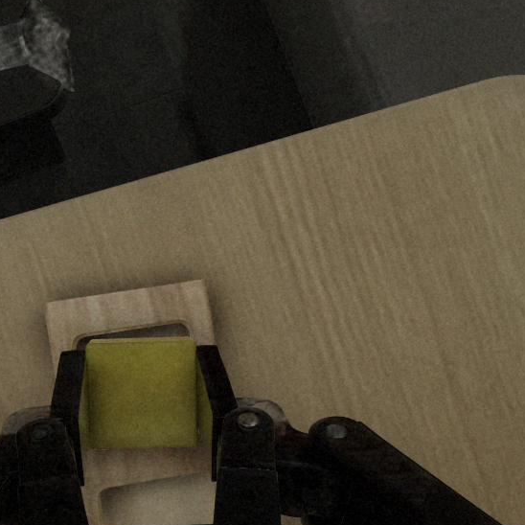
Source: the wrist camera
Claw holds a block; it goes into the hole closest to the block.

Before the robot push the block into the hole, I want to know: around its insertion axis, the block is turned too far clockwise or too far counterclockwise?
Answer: Too far clockwise
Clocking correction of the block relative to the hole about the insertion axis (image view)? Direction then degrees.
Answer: CCW 6.9 deg
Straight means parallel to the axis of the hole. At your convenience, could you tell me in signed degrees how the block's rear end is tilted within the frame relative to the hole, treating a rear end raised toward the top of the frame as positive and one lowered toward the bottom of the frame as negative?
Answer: -8.1°
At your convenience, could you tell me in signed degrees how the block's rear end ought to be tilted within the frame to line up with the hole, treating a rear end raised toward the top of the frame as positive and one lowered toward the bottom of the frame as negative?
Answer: +8.1°
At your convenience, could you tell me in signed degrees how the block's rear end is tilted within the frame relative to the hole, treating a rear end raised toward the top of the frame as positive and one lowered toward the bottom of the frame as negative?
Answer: -8.1°
